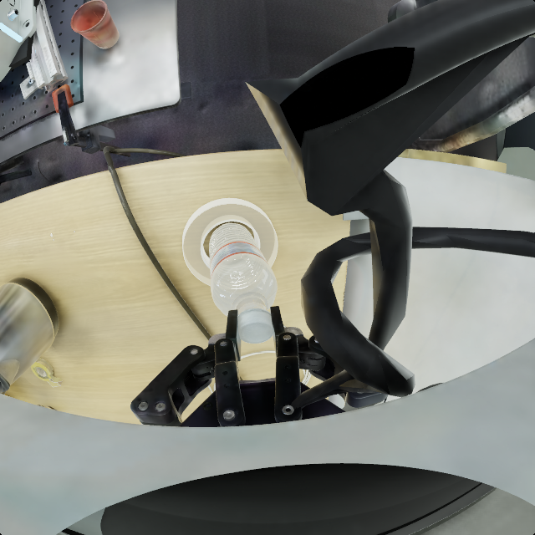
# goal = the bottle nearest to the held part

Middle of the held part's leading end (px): [254, 321]
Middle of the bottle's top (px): [252, 315]
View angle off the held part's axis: 50 degrees
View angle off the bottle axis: 35 degrees
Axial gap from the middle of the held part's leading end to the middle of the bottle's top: 11 mm
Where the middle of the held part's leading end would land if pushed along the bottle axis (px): [252, 313]
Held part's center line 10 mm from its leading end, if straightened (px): [257, 328]
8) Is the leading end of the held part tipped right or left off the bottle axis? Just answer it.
Right
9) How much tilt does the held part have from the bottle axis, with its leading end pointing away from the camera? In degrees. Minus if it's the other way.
-13
